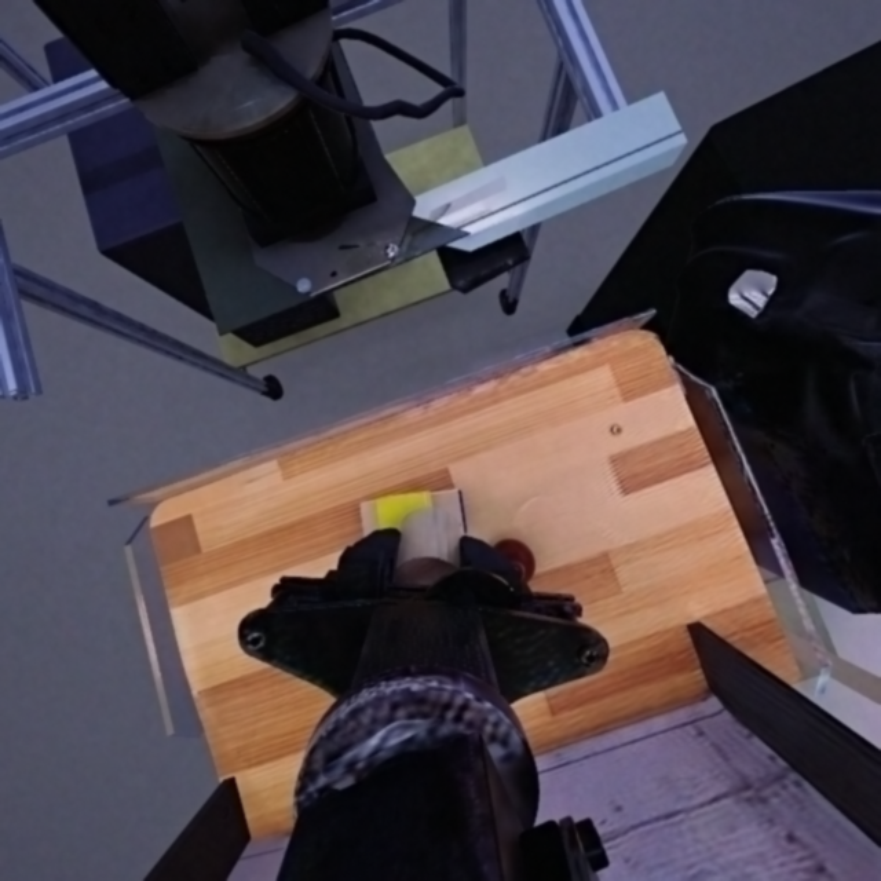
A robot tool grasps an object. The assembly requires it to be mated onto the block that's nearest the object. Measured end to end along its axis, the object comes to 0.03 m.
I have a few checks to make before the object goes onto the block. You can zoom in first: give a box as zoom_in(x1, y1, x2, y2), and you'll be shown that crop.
zoom_in(330, 410, 520, 600)
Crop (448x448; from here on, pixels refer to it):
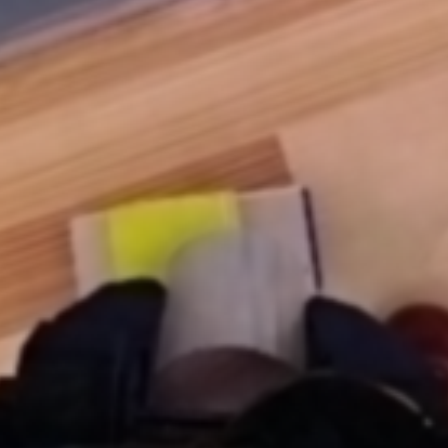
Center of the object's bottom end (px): [234, 284]
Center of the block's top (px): [172, 266]
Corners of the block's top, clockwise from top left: [102, 209], [226, 192], [243, 325], [118, 341]
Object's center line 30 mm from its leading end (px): [228, 406]
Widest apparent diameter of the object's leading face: 148 px
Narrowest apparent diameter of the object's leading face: 111 px
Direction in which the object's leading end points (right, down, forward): [0.01, -0.50, 0.87]
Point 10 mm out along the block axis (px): [165, 272]
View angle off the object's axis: 43°
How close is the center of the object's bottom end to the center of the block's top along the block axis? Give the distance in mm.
Hard to tell when looking along the axis: roughly 10 to 33 mm. A look from the side would help.
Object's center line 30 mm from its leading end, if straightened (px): [218, 309]
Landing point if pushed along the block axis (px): [244, 270]
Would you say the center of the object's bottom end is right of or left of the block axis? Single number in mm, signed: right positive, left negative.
16.2
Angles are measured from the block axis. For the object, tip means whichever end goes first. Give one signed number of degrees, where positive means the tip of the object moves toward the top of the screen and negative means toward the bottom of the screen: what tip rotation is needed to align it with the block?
-35
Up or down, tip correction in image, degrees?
Down 35°
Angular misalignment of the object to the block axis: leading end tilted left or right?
Left
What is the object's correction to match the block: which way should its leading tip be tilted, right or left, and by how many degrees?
Right, 2 degrees
